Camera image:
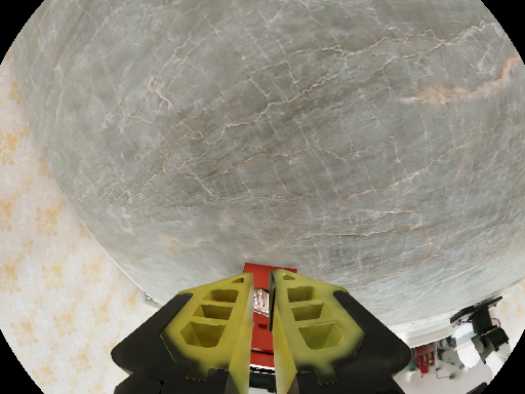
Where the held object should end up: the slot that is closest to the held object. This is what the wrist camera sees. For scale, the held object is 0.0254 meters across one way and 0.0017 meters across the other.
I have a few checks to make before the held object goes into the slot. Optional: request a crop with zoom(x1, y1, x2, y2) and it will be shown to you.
zoom(210, 260, 320, 370)
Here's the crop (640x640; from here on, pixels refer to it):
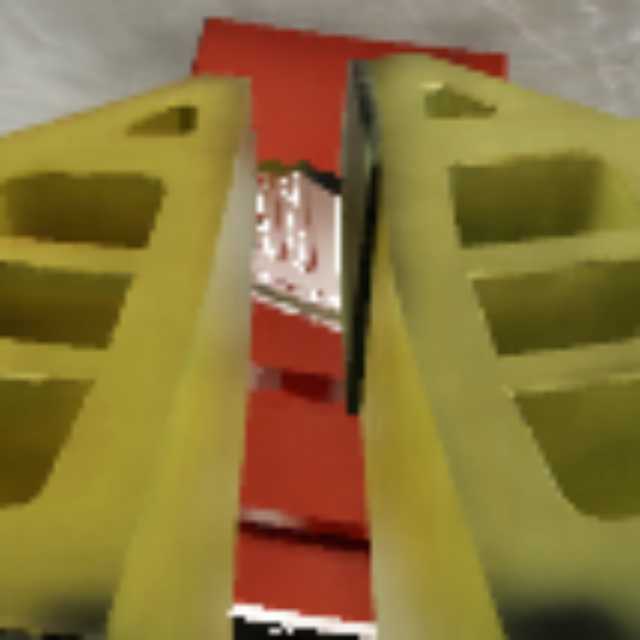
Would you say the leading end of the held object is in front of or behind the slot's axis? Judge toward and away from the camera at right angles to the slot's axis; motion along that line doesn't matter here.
Behind
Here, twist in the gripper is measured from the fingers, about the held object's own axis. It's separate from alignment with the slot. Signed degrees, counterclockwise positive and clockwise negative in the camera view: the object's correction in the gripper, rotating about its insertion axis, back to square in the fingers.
23°
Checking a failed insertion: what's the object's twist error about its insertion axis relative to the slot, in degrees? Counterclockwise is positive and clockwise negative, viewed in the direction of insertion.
-12°
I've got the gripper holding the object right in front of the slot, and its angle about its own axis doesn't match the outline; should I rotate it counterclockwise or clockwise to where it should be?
Rotate it 12° counterclockwise.
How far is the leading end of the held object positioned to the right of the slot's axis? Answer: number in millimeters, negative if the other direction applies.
0.3
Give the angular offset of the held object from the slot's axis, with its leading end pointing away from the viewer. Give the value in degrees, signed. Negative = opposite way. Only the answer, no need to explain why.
5
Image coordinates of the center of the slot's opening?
[312, 387]
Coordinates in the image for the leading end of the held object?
[308, 311]
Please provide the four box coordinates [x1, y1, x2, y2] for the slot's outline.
[208, 357, 416, 414]
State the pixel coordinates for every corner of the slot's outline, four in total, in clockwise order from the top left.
[214, 357], [416, 387], [412, 414], [208, 383]
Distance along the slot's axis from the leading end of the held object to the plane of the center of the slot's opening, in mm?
Can't tell exactly from nearly end-on: probably 11 to 29 mm. A look from the side would settle it.
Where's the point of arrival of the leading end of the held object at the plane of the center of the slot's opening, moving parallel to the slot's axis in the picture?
[312, 365]
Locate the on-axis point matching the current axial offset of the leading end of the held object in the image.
[308, 336]
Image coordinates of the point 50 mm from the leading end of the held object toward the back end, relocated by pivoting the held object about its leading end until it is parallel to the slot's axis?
[296, 129]
